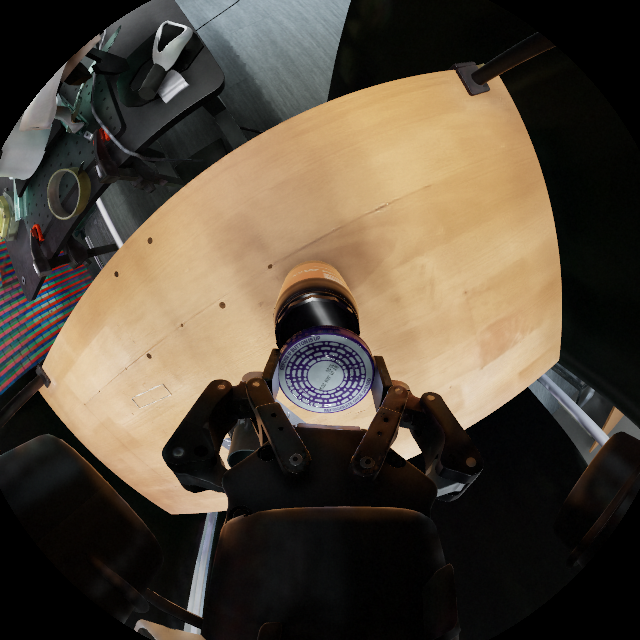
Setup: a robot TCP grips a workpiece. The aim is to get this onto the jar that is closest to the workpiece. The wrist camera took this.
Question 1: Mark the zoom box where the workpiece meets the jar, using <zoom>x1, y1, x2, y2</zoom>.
<zoom>190, 220, 390, 420</zoom>
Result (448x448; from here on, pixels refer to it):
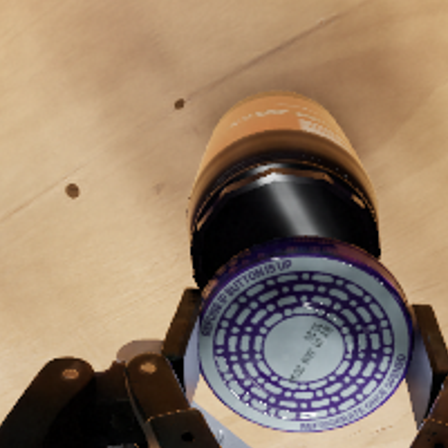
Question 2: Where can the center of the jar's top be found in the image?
(287, 265)
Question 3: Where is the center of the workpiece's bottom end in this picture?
(303, 335)
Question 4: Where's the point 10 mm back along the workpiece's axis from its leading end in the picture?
(304, 353)
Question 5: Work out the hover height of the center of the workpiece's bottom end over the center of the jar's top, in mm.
12 mm
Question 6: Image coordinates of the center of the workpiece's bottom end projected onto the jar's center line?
(288, 283)
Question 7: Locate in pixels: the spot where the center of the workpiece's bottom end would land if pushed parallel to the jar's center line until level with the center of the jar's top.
(301, 314)
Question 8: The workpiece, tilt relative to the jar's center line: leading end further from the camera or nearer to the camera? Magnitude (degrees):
Further, 1.7°
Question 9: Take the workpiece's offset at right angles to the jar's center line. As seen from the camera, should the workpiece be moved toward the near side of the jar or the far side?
near
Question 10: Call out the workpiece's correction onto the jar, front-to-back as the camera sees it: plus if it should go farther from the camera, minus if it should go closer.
-19 mm
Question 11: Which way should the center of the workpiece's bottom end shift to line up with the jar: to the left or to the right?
Left
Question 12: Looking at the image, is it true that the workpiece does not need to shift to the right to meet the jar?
Yes
